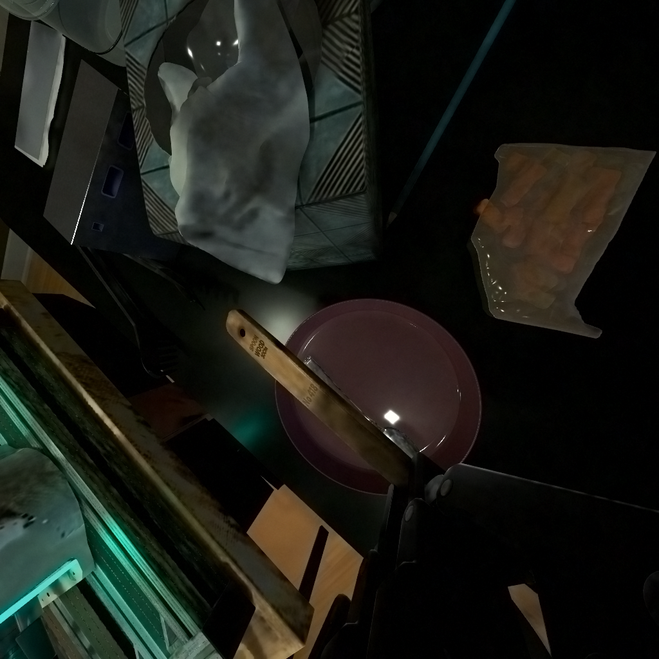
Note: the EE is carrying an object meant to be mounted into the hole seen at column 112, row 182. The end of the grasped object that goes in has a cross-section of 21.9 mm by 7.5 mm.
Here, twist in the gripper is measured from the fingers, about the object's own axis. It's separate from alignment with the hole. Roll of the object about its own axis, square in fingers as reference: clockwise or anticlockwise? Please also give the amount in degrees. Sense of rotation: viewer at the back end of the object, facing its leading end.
anticlockwise, 10°

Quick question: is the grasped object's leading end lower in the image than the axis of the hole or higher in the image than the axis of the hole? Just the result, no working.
lower

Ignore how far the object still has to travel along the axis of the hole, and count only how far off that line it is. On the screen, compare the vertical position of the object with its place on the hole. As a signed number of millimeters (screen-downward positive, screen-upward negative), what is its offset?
+15.8 mm

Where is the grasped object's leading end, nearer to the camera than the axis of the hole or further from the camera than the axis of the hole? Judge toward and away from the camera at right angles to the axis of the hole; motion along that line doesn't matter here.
further

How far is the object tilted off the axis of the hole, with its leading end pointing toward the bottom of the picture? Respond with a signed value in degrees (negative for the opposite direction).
1

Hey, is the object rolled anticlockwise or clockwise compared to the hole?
anticlockwise

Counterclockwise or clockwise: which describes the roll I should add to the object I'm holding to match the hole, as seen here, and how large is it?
Clockwise, 9°.

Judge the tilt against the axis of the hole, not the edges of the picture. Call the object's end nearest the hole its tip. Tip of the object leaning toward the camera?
No
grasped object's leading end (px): (230, 316)
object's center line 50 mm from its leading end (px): (271, 354)
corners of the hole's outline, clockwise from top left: (110, 165), (123, 172), (114, 197), (101, 192)
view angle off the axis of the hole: 31°
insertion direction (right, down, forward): [-0.75, -0.64, 0.15]
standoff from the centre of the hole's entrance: 15.68 cm
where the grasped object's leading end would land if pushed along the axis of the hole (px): (110, 205)
